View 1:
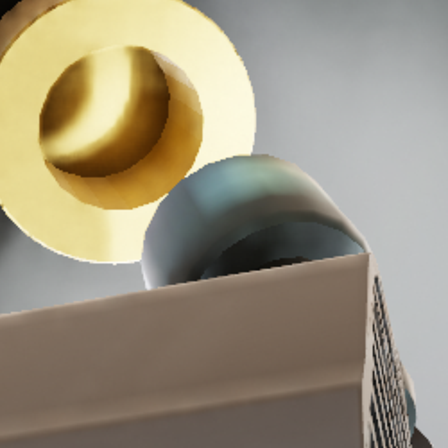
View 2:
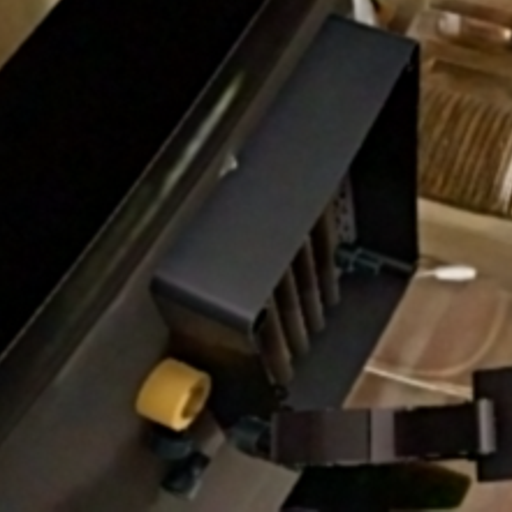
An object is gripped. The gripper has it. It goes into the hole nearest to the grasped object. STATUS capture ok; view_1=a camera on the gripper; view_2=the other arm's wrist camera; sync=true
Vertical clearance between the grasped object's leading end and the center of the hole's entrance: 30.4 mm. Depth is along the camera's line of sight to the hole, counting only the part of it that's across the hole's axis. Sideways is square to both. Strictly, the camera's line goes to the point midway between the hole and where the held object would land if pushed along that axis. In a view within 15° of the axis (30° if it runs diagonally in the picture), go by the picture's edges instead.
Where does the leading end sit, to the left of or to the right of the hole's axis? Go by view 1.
right
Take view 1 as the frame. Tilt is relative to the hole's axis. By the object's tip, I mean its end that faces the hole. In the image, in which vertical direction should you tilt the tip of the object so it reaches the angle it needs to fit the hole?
Down
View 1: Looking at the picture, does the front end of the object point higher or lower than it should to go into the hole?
higher
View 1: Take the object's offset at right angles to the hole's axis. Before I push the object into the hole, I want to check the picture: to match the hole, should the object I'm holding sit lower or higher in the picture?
higher
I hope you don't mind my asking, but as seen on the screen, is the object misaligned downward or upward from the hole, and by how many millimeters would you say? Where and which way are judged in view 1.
Downward, 6.4 mm
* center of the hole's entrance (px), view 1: (123, 128)
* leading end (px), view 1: (235, 240)
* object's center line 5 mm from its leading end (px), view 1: (251, 265)
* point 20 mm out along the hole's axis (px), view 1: (159, 161)
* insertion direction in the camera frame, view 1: [-0.30, -0.13, 0.95]
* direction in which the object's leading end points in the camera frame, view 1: [-0.31, -0.33, 0.89]
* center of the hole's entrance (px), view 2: (192, 402)
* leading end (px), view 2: (240, 432)
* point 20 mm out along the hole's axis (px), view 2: (228, 418)
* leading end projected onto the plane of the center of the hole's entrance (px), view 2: (184, 407)
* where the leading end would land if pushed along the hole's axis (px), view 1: (165, 175)
